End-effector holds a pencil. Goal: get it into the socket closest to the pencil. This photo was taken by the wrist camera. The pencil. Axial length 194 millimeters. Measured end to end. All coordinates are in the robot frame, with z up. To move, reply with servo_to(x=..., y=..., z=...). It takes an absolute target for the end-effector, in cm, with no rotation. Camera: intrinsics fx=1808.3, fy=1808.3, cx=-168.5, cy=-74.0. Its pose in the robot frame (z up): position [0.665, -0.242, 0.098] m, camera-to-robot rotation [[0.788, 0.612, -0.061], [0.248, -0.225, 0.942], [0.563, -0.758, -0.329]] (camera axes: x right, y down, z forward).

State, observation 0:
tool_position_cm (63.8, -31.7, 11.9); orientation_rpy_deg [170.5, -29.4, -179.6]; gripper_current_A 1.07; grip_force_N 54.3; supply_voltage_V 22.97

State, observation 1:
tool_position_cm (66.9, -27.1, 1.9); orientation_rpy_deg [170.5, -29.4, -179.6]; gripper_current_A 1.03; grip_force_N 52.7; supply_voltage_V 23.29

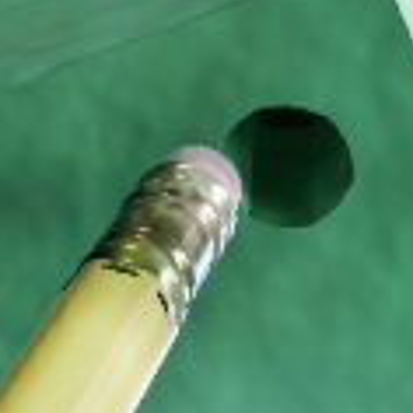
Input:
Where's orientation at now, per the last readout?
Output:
[170.5, -29.4, -179.6]

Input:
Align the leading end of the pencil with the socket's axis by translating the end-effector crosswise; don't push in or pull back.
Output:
servo_to(x=67.4, y=-27.1, z=2.2)

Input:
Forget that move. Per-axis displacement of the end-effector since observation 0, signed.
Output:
(3.1, 4.6, -10.0)
